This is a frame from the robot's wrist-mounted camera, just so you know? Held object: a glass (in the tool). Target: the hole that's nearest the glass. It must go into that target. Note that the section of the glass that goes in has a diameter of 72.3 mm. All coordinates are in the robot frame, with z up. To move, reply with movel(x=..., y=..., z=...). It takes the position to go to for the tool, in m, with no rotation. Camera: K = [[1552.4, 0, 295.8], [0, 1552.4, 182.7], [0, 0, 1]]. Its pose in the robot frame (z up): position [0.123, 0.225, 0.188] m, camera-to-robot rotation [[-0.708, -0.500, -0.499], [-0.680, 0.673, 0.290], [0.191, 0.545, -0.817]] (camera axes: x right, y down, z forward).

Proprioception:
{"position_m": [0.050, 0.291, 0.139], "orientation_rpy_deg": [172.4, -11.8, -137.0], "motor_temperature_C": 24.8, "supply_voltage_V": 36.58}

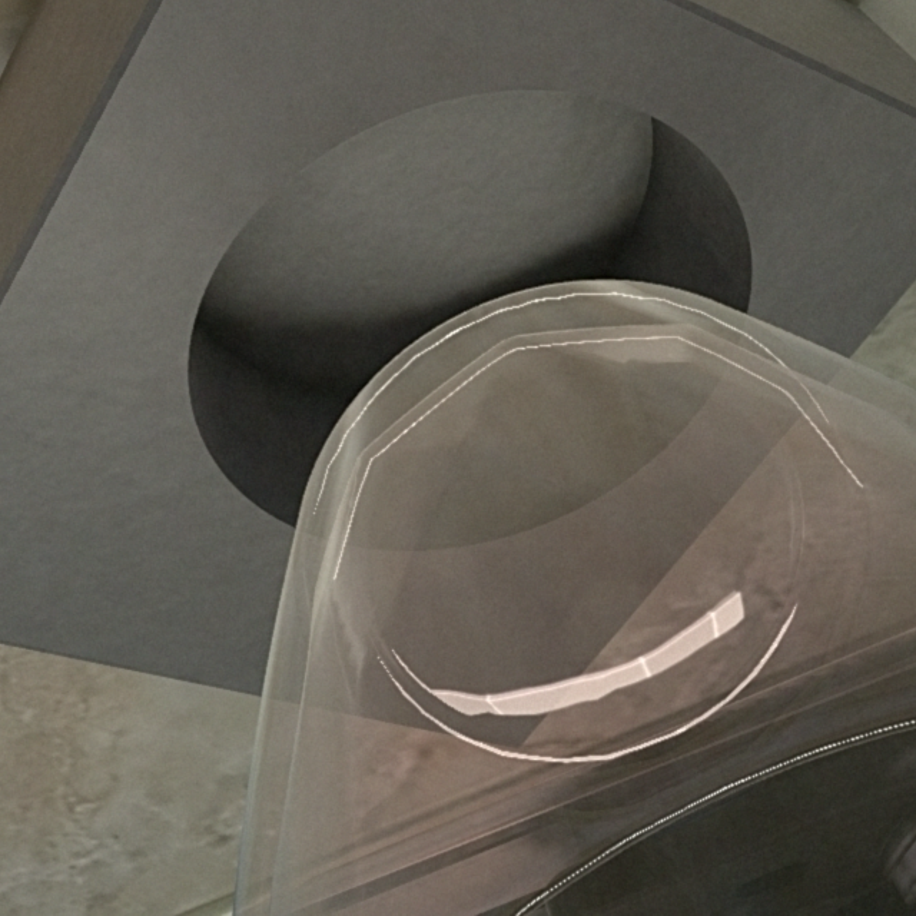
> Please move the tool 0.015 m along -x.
movel(x=0.035, y=0.291, z=0.139)

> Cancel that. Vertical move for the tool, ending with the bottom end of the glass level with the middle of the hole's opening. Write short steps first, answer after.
Now at [0.050, 0.291, 0.139]
Move by [0.000, 0.000, -0.036]
x: 0.050 + 0.000 = 0.050
y: 0.291 + 0.000 = 0.291
z: 0.139 - 0.036 = 0.103
Answer: movel(x=0.050, y=0.291, z=0.103)

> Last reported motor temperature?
24.8 C
